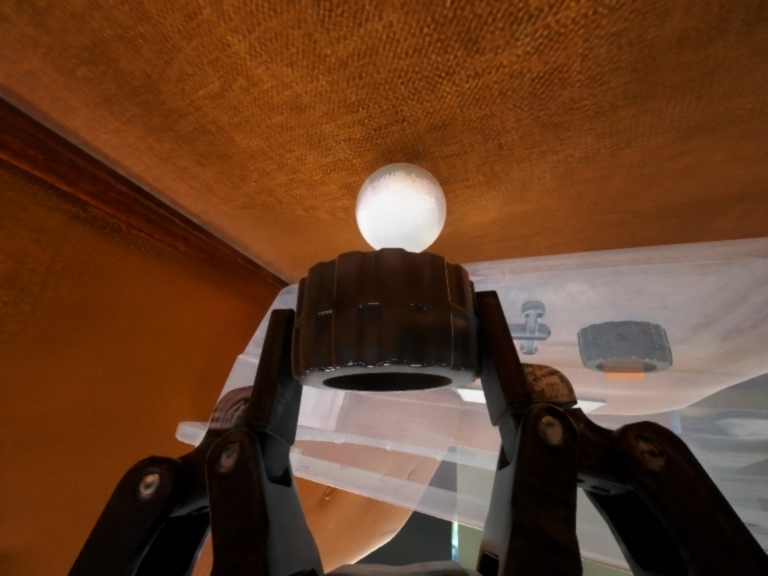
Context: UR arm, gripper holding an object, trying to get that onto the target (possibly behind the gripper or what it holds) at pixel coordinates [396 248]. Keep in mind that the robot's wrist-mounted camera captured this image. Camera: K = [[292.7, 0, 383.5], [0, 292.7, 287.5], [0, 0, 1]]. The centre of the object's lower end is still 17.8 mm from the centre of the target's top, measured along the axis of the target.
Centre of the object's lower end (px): (385, 293)
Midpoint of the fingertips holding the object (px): (384, 305)
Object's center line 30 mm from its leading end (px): (387, 378)
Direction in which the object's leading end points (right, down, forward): [-0.01, -0.90, 0.44]
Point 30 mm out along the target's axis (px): (390, 323)
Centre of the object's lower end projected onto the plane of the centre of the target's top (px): (390, 251)
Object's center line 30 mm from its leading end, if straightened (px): (377, 378)

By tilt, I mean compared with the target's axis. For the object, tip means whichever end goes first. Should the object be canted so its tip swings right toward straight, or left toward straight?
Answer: Right

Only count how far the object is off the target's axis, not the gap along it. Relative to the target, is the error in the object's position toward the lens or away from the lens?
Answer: Away from the lens

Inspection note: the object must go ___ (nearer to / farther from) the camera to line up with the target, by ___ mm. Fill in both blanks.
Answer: Nearer to, 2.8 mm
